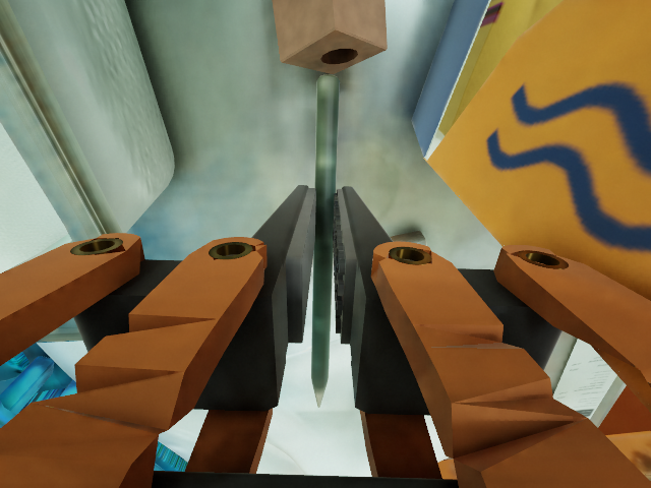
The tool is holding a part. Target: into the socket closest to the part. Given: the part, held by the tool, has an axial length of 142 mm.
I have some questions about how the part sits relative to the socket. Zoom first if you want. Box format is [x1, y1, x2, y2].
[250, 20, 400, 170]
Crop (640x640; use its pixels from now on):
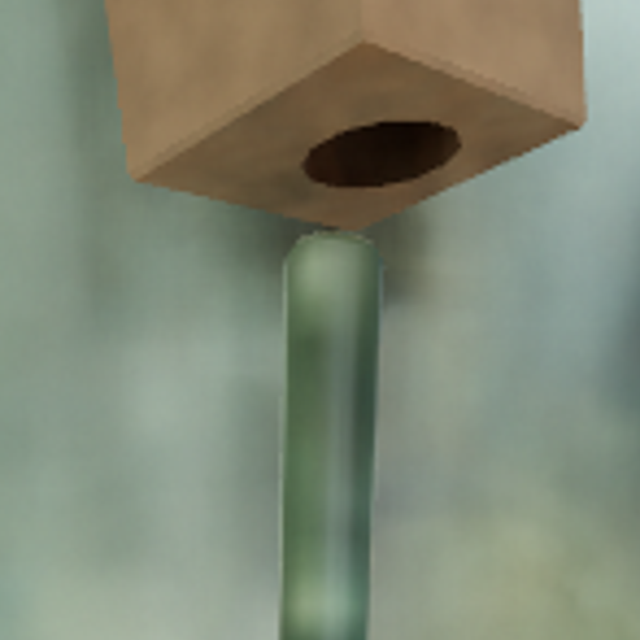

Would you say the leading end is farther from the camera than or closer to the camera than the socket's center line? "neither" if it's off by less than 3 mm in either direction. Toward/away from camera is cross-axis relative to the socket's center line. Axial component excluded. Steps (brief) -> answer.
Leading end at [335, 246], socket at [381, 156]
Gap along the axis ≈ 5.6 mm
Pushed straight in, it lands at [327, 171]
Its miss has a component of 7.2 px farther from the camera
Scale that way ≈ 4.81 px/mm
Offset = 7.2 / 4.81 = 1.5 mm
=> neither

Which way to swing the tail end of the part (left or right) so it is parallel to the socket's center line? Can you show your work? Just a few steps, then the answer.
Leading end at [335, 246]
20 mm back along its center line: [327, 499]
If it were straight, that would be at [359, 498]
The difference has a component of 31.8 px left
At about 11.34 px/mm, that's 31.8 / 11.34 = 2.8 mm
Its tail end leans asin(2.8 / 20) = 8° that way, so its leading end points right
=> Right

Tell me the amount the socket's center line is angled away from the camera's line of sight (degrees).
71 degrees

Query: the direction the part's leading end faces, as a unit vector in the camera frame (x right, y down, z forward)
[0.03, -0.97, -0.23]

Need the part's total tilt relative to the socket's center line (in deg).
8 degrees

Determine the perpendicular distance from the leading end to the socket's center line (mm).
4.7 mm
